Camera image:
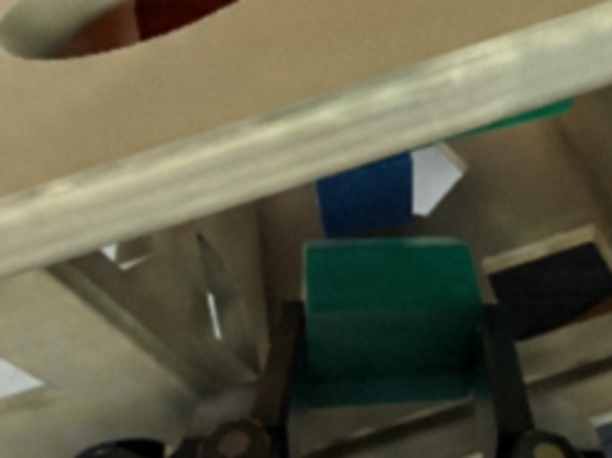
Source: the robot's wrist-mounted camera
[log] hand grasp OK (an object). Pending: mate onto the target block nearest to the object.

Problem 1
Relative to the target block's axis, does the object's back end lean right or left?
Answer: Left

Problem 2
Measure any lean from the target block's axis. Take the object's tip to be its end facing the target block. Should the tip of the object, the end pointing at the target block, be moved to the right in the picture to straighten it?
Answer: No

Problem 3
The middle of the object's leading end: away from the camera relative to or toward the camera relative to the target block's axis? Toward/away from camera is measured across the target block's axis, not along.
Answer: Toward

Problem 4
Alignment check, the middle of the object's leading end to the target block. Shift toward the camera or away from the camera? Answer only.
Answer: Away

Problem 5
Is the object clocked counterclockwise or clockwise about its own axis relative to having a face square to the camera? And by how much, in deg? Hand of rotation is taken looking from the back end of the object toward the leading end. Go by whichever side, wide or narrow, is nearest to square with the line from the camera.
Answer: Clockwise, 10 degrees

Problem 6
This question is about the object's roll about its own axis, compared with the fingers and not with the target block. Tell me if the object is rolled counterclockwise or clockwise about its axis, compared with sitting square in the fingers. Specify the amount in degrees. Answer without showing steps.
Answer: Clockwise, 7 degrees

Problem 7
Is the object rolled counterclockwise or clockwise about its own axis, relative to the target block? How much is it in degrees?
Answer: Clockwise, 8 degrees
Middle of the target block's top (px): (367, 202)
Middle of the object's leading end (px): (376, 254)
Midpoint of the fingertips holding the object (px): (393, 327)
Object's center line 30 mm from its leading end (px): (388, 360)
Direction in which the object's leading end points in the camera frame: [-0.11, -0.73, 0.68]
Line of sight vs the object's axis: 57 degrees
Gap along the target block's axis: 21 mm
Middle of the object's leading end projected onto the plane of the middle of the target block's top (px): (361, 197)
